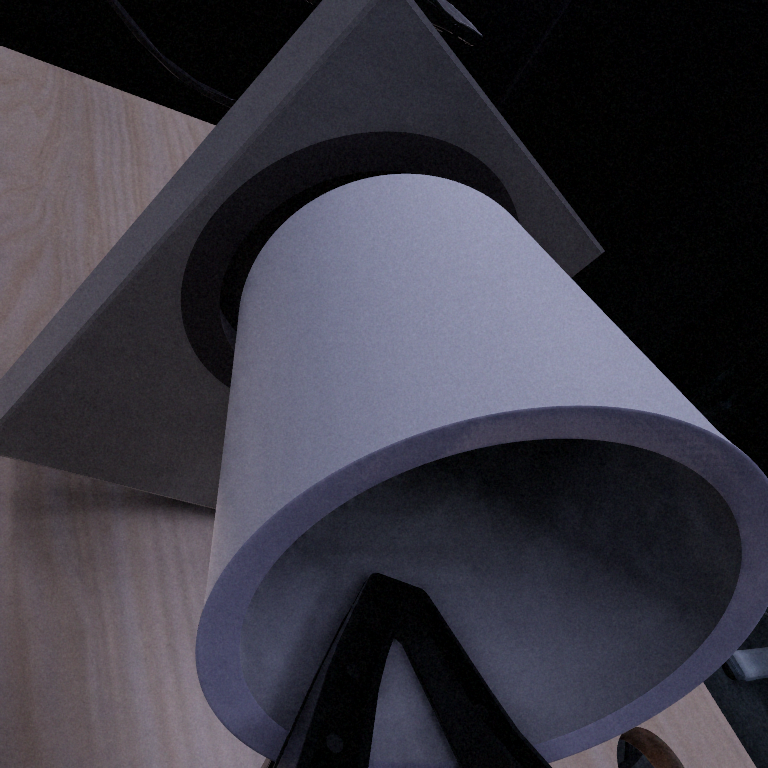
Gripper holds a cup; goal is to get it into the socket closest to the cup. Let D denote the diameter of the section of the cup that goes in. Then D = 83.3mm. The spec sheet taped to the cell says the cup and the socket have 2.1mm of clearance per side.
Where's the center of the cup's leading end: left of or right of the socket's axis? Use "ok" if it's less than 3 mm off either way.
right
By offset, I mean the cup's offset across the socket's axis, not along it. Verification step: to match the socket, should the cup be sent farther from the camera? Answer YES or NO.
YES
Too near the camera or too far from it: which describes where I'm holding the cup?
Too near the camera.
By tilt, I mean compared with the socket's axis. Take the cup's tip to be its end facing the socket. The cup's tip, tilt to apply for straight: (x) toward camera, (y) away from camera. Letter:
x
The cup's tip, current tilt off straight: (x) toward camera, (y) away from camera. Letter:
y
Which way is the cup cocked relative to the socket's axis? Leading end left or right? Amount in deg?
right, 3.6°
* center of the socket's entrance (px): [360, 297]
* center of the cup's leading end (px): [396, 330]
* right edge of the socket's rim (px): [487, 241]
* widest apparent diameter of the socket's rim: 280 px
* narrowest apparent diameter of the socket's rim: 206 px
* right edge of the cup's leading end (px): [542, 270]
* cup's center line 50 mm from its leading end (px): [435, 448]
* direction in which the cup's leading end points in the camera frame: [-0.14, -0.56, 0.82]
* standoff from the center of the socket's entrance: 30.7 mm
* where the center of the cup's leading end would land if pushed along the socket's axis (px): [365, 261]
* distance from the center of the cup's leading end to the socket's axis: 14.3 mm
